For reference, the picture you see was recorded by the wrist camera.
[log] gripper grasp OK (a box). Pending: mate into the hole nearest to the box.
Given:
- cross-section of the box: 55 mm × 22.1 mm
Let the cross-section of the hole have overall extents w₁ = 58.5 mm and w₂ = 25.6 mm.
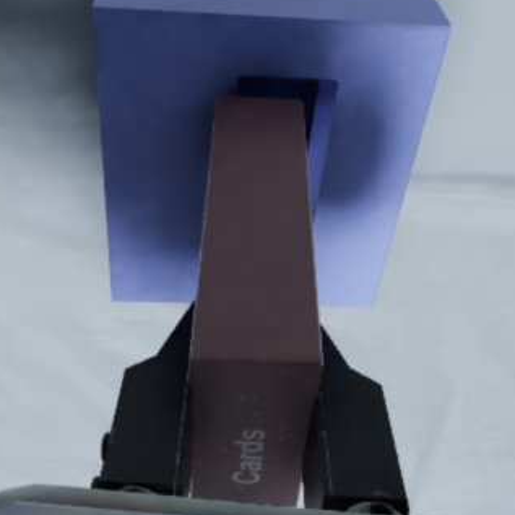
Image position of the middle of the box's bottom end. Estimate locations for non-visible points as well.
(253, 186)
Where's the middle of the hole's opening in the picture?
(276, 174)
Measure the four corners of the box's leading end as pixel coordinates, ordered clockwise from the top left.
(216, 94), (303, 98), (284, 262), (212, 258)
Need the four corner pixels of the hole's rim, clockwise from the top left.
(237, 75), (339, 79), (307, 255), (224, 253)
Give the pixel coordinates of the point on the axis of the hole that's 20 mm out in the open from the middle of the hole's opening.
(282, 219)
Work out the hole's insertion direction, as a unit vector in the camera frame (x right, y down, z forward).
[-0.04, -0.69, 0.73]
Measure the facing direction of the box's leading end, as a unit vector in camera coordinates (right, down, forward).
[0.03, -0.68, 0.73]
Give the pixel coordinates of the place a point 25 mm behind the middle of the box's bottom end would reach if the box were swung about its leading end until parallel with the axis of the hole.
(259, 243)
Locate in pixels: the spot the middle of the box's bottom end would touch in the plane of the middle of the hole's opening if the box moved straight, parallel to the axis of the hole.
(253, 183)
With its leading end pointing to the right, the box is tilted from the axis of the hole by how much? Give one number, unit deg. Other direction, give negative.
3.9
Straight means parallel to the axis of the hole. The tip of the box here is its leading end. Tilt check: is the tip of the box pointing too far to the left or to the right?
right
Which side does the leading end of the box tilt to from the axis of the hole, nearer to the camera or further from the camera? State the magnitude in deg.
1.0 degrees further
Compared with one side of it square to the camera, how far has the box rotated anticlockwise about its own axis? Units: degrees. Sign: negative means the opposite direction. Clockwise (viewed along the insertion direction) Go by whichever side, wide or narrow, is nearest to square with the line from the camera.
-2.2
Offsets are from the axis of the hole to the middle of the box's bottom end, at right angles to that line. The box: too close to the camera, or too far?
Too far
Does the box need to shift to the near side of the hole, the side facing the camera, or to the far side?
near
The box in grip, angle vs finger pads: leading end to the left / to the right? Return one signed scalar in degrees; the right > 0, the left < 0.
0.0
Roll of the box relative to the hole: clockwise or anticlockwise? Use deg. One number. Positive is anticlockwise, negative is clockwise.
1.7
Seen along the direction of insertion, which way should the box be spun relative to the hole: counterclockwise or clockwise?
It should be spun clockwise.
